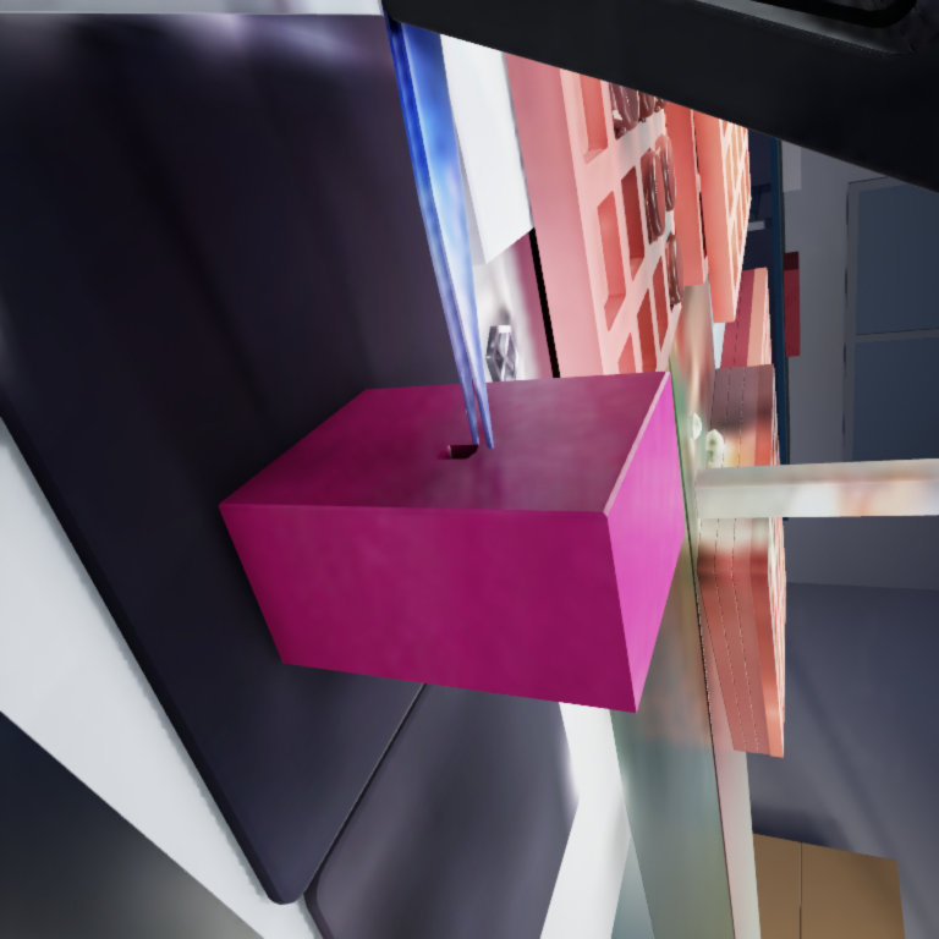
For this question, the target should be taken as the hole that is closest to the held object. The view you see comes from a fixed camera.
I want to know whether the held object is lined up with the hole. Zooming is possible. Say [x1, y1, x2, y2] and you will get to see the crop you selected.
[380, 280, 590, 490]
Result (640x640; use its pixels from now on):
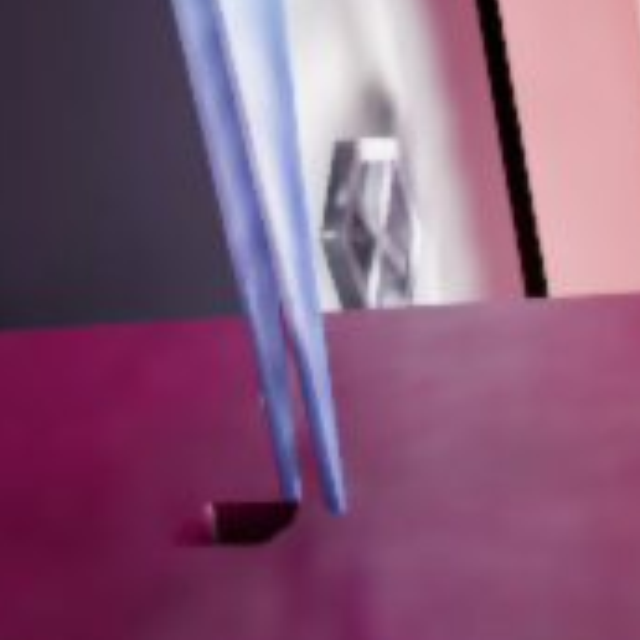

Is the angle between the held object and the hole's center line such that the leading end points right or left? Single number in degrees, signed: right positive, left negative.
-3

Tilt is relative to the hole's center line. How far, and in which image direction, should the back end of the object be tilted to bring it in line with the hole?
3° to the left

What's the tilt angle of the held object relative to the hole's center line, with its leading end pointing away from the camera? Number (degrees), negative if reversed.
+11

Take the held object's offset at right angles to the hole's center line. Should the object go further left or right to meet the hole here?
left

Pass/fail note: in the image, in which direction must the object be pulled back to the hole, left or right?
Left

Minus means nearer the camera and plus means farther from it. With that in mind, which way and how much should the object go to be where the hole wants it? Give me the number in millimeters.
+2.4 mm

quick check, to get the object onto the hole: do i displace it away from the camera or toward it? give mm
away from the camera, 2.4 mm

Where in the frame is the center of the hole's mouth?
(238, 523)

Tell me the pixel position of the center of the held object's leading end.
(314, 503)

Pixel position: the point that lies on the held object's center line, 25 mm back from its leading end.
(255, 135)

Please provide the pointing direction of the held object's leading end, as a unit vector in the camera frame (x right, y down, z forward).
[0.14, 0.80, 0.59]

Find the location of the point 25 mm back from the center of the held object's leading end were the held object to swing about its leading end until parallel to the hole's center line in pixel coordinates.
(227, 113)

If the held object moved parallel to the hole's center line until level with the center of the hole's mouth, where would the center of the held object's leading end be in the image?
(318, 520)
